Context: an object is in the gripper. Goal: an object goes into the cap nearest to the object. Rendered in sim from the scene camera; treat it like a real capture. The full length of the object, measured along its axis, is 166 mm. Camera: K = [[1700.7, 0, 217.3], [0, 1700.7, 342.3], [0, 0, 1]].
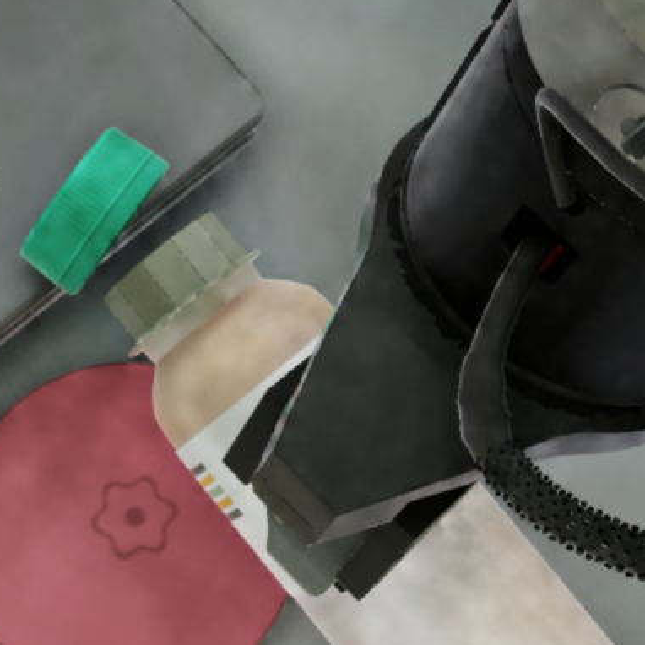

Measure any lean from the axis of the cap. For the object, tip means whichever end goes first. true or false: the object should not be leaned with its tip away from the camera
true
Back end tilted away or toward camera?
toward
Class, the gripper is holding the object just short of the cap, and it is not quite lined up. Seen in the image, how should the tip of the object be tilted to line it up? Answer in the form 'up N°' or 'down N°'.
down 14.5°
